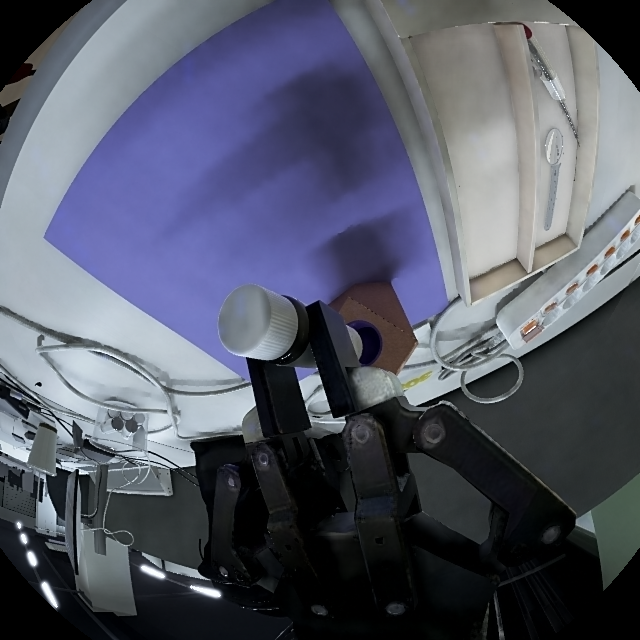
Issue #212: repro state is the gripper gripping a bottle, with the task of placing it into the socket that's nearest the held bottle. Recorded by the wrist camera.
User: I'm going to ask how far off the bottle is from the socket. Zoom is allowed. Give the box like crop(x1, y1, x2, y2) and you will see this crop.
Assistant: crop(230, 250, 460, 480)
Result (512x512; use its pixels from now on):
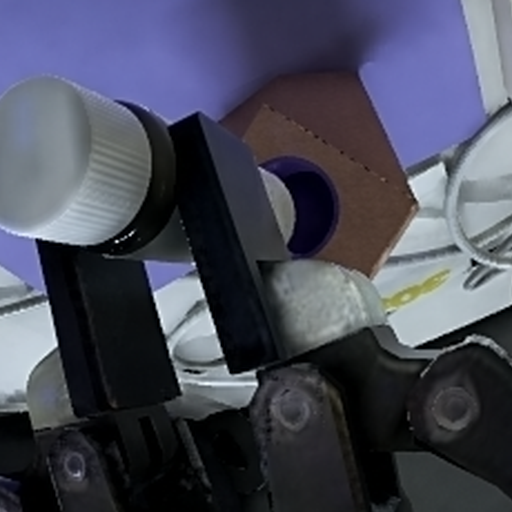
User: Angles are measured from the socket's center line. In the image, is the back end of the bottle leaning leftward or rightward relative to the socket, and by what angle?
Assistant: Leftward, 4.7°
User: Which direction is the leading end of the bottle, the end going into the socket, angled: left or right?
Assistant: right
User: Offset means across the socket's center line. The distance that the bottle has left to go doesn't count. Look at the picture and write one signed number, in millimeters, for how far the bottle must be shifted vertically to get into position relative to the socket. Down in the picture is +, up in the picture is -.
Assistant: -3.3 mm
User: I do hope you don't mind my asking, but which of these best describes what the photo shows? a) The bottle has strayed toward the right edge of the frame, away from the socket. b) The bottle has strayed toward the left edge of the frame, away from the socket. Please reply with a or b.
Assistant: b
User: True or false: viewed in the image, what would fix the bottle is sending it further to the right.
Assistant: True
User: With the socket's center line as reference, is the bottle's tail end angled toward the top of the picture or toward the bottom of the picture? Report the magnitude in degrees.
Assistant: up, 4.6°
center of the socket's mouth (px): x=286, y=209
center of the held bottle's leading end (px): x=250, y=218
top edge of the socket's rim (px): x=285, y=161
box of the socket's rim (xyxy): [240, 161, 333, 257]
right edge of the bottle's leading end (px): x=297, y=217
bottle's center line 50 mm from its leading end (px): x=139, y=186
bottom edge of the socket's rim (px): x=286, y=258
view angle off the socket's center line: 13.3°
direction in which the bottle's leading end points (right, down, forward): [0.44, 0.20, 0.88]
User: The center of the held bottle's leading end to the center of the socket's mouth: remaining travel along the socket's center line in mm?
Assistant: Hard to tell when looking along the axis: roughly 14 to 32 mm. A side view would settle it.
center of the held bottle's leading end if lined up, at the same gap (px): x=258, y=204
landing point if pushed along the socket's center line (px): x=279, y=221
